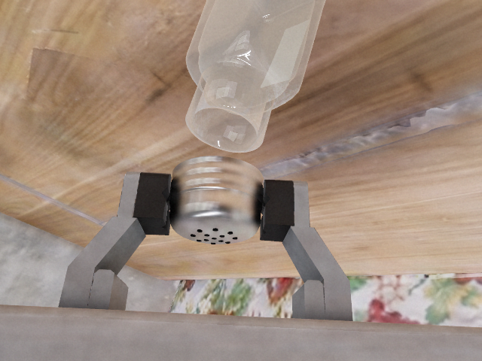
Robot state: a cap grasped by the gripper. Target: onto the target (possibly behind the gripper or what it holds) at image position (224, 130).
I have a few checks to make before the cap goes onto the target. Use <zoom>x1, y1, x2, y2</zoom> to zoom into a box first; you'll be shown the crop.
<zoom>100, 30, 330, 260</zoom>
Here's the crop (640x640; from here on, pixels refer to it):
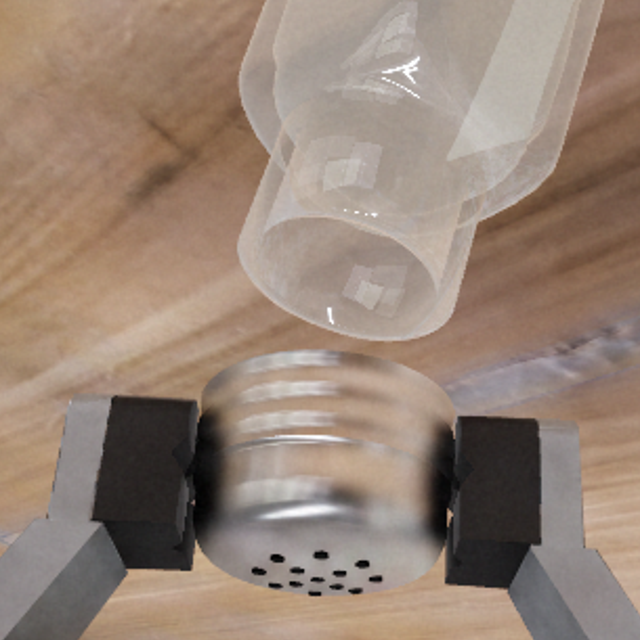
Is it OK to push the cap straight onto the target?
No. Swing the cap's rear end 12° left, pivoting on its leading end. Shift the cap 3 mm left and 3 mm to the near side. Then guide it straight on.
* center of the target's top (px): (346, 278)
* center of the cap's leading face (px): (328, 413)
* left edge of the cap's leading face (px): (200, 398)
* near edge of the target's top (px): (365, 212)
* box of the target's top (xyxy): [238, 203, 454, 341]
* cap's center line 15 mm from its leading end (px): (321, 521)
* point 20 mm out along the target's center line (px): (304, 405)
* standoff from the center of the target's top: 19 mm
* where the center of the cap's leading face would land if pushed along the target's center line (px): (364, 298)
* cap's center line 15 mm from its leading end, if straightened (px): (295, 517)
